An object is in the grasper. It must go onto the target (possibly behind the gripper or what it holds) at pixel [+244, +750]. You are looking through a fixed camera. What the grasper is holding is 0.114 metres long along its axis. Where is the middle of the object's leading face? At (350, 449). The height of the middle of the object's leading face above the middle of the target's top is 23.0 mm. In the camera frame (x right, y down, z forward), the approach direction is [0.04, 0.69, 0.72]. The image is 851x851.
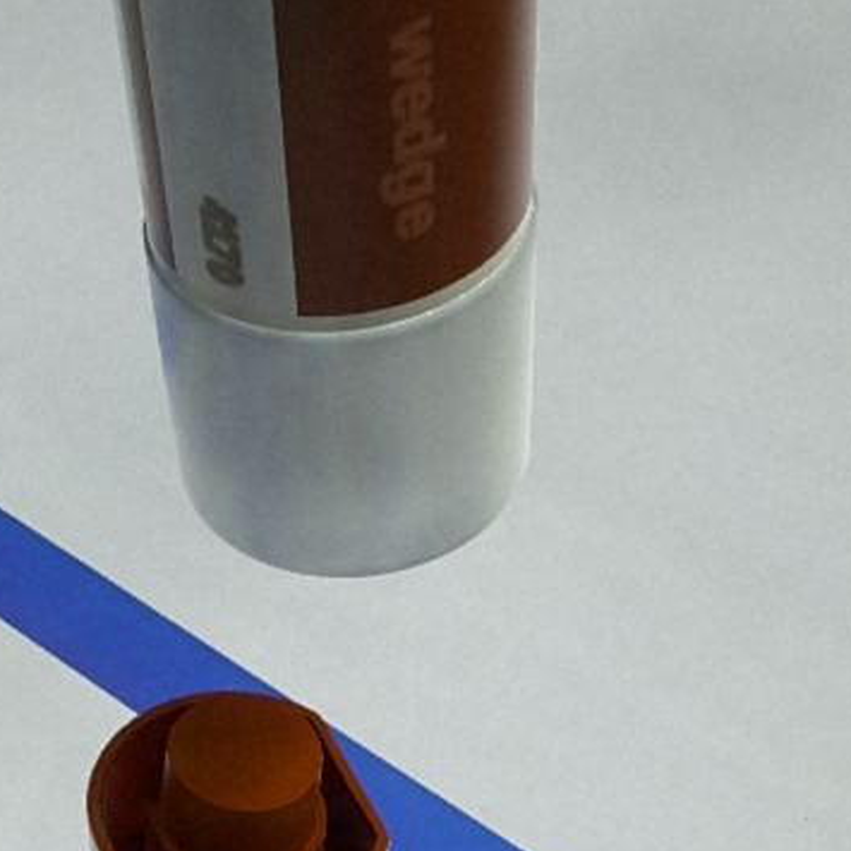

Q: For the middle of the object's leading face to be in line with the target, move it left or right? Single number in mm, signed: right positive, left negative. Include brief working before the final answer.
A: Lower end at (350, 449), target at (244, 750)
Gap along the axis ≈ 23.0 mm
Pushed straight on, it lands at (307, 734)
Its miss has a component of 60.5 px right
Scale that way ≈ 16.98 px/mm
Offset = 60.5 / 16.98 = 3.6 mm
Answer: -3.6
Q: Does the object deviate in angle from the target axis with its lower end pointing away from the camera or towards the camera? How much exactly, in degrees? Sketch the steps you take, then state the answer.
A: Lower end at (350, 449)
20 mm back along its center line: (331, 140)
If it were straight, that would be at (400, 117)
The difference has a component of 22.9 px towards the camera
At about 12.59 px/mm, that's 22.9 / 12.59 = 1.8 mm
Its tail end leans asin(1.8 / 20) = 5° that way, so its lower end points away from the camera
Answer: away, 5°
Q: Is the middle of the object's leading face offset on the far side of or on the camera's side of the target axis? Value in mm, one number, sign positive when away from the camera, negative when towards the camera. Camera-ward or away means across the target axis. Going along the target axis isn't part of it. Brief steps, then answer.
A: Lower end at (350, 449), target at (244, 750)
Gap along the axis ≈ 23.0 mm
Pushed straight on, it lands at (307, 734)
Its miss has a component of 24.4 px away from the camera
Scale that way ≈ 12.78 px/mm
Offset = 24.4 / 12.78 = 1.9 mm
Answer: 1.9
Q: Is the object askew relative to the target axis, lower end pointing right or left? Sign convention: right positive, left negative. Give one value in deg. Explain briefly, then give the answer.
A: Lower end at (350, 449)
20 mm back along its center line: (331, 140)
If it were straight, that would be at (400, 117)
The difference has a component of 64.9 px left
At about 22.75 px/mm, that's 64.9 / 22.75 = 2.9 mm
Its tail end leans asin(2.9 / 20) = 8° that way, so its lower end points right
Answer: 8
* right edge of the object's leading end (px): (529, 453)
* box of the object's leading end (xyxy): [178, 331, 528, 580]
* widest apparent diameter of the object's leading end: 352 px
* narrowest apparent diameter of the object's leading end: 249 px
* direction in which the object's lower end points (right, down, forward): [0.20, 0.63, 0.75]
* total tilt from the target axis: 10°
